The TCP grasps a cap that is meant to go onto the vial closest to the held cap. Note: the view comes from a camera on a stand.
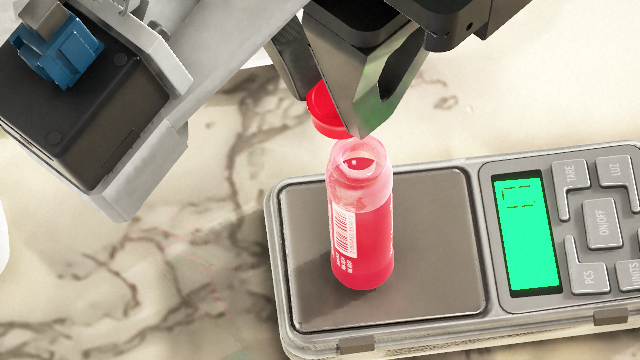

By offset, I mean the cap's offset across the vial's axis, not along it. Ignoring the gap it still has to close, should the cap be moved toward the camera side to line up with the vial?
Yes
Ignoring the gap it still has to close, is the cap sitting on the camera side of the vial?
No
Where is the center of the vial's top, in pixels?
(358, 154)
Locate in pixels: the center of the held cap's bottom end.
(340, 115)
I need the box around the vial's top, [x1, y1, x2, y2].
[329, 131, 386, 179]
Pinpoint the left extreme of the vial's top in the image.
(329, 156)
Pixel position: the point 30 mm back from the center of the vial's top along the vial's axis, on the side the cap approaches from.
(355, 94)
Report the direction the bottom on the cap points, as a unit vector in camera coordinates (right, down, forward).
[0.03, 0.52, 0.85]
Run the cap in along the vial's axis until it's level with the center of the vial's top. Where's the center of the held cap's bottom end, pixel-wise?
(341, 135)
